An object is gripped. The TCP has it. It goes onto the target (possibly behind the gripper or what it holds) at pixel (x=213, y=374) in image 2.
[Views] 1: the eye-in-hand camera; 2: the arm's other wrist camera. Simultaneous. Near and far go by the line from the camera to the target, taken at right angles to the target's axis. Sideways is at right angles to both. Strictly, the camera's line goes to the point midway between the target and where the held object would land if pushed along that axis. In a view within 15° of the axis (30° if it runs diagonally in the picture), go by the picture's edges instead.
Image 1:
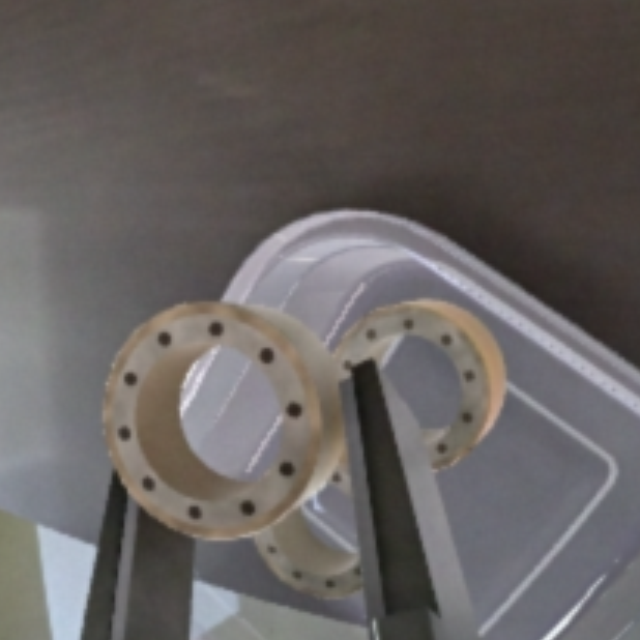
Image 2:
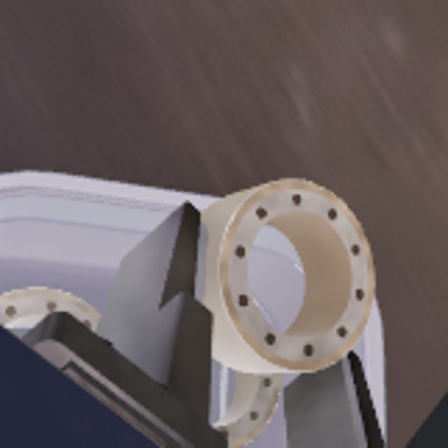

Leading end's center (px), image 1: (244, 411)
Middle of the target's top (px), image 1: (406, 391)
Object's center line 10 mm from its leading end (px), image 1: (223, 417)
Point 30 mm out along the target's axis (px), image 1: (356, 418)
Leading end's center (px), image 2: (256, 281)
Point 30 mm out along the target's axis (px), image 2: (257, 360)
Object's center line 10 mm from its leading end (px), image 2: (281, 277)
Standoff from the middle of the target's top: 44.8 mm
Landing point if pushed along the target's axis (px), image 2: (191, 315)
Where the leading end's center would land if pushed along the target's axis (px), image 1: (341, 375)
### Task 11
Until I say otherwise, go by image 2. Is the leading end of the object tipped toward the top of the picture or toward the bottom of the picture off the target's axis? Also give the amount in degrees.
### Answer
9° up
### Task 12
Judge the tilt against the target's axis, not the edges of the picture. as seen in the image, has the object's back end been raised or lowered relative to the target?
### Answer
it's been lowered.
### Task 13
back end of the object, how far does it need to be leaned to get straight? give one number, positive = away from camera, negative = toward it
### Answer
-7°
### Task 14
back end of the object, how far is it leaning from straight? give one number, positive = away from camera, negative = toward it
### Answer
+7°
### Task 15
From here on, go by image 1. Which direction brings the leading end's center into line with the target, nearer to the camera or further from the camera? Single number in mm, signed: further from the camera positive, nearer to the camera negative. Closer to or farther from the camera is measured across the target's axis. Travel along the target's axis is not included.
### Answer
-13.8
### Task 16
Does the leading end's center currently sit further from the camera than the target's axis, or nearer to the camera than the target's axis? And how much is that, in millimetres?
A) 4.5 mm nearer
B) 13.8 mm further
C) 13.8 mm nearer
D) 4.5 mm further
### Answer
B
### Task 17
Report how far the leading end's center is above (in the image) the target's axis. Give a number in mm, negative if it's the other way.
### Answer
9.8
